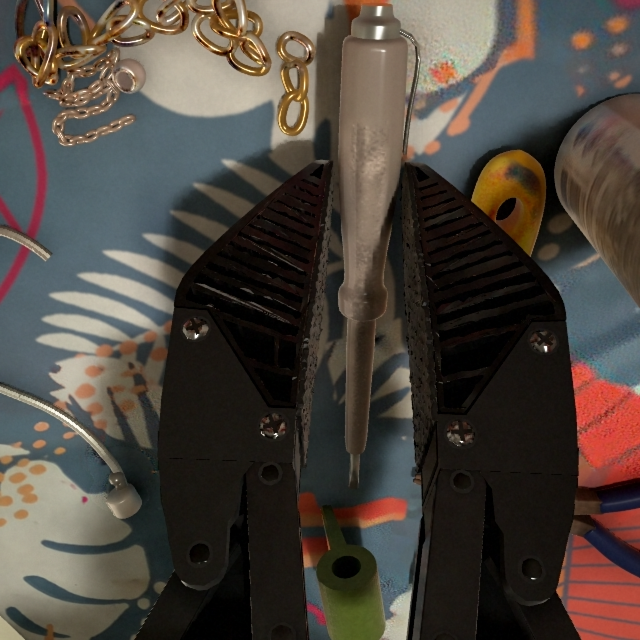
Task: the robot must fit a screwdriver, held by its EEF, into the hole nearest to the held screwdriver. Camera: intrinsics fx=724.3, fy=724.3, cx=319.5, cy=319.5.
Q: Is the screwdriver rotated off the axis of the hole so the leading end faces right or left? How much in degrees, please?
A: Left, 9.0°
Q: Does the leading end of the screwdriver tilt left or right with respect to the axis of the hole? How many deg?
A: Left, 9.0°
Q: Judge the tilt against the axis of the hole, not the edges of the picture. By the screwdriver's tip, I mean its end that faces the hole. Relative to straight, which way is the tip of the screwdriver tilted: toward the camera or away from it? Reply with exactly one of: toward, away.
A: away
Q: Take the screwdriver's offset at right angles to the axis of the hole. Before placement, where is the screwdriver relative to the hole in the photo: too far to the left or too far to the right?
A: It's too far to the right.
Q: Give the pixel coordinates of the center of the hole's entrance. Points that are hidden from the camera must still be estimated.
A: [346, 566]
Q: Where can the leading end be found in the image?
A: [353, 488]
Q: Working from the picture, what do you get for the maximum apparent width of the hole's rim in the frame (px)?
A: 30 px
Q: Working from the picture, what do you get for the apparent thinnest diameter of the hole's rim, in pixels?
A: 22 px
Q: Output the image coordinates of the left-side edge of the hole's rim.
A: [331, 569]
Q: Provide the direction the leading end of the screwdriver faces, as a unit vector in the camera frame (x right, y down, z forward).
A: [-0.01, 0.87, 0.49]
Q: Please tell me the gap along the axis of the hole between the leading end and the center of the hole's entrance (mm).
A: 30.1 mm
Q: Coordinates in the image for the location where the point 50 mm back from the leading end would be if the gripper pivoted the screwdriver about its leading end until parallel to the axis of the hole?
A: [330, 342]
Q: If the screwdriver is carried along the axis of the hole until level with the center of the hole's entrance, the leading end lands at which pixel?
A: [365, 561]
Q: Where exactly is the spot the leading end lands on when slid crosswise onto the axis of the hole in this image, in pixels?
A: [333, 493]
